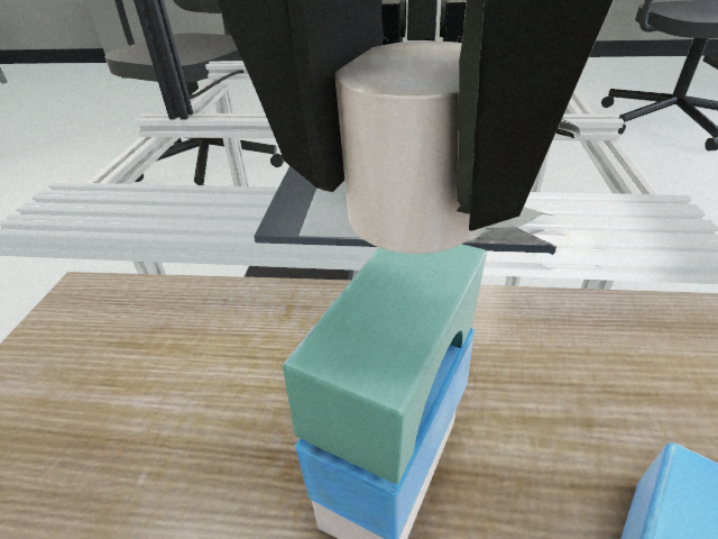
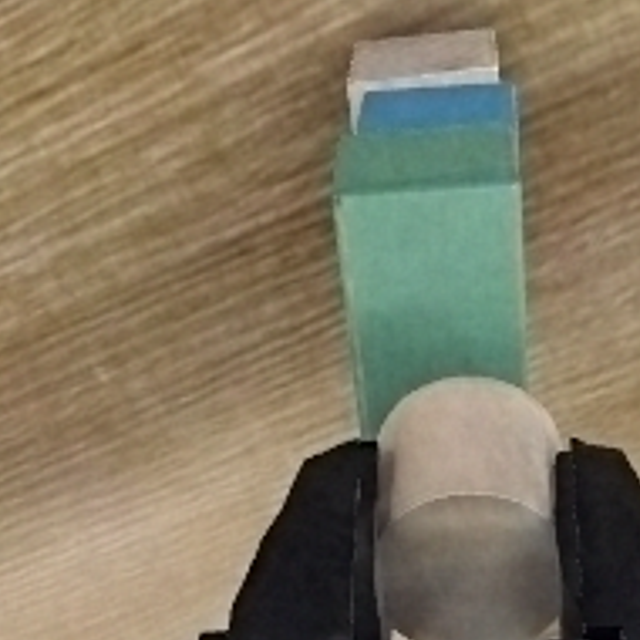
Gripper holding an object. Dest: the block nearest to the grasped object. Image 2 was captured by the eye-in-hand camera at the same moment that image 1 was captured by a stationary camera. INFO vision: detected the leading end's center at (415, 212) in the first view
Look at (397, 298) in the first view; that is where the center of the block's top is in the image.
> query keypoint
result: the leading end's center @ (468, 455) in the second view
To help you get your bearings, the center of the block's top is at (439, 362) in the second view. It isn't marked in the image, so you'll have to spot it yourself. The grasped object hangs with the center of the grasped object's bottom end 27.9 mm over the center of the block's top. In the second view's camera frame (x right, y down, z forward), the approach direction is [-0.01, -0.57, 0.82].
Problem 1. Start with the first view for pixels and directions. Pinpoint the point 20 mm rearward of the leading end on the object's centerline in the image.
(417, 121)
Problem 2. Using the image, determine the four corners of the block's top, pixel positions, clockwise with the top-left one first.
(393, 225), (488, 249), (403, 415), (279, 363)
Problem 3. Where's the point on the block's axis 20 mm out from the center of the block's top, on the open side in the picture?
(398, 234)
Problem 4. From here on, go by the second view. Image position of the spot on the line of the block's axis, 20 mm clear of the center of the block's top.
(438, 421)
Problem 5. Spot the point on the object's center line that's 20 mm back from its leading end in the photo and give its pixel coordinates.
(470, 534)
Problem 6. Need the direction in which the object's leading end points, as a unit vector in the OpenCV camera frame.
[-0.01, -0.61, 0.79]
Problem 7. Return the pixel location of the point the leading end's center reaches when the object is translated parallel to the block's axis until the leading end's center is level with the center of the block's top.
(467, 370)
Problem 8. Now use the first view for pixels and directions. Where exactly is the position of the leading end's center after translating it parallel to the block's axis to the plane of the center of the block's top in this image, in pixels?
(411, 308)
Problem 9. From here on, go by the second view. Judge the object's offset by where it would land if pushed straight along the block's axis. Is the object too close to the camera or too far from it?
Too far
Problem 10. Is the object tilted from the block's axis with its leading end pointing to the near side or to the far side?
Near side
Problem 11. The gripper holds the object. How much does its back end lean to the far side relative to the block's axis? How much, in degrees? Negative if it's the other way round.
3
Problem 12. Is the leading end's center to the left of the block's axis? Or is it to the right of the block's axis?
Right
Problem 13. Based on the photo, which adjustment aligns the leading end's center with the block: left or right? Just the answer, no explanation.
Left
